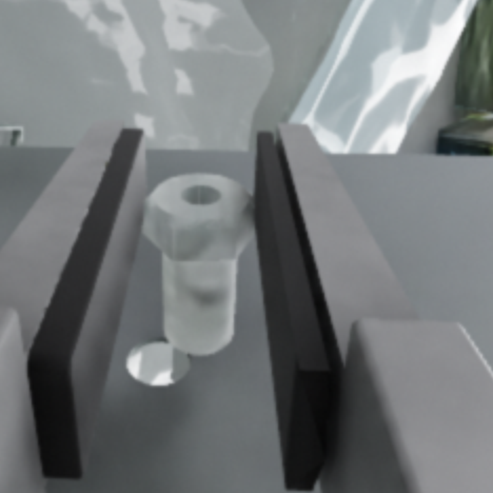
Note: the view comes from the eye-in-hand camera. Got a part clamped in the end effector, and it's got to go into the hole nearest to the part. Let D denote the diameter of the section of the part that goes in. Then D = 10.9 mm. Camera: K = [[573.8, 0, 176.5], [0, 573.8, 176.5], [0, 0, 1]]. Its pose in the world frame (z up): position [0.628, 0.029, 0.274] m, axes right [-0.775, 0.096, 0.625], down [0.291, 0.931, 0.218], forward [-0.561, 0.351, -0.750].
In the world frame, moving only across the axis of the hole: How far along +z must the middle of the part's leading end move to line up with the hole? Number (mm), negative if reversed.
-8.5
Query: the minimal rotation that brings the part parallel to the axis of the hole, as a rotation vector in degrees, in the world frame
[0, 0, 0]
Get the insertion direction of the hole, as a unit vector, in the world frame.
[0.00, 0.99, -0.14]
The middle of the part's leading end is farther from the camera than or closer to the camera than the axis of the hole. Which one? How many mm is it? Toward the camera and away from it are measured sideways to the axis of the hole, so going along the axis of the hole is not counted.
5.6 mm closer
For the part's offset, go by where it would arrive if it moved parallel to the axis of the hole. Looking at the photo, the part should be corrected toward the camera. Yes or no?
No
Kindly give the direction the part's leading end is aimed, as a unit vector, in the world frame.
[0.01, 0.99, -0.14]
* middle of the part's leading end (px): (198, 332)
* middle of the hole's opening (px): (159, 361)
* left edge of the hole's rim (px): (127, 361)
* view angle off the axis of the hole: 45°
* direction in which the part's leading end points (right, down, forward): [0.00, 0.89, 0.45]
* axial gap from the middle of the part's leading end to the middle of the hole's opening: 11.4 mm
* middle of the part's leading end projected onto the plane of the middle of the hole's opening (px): (198, 385)
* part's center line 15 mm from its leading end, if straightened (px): (199, 254)
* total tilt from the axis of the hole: 0°
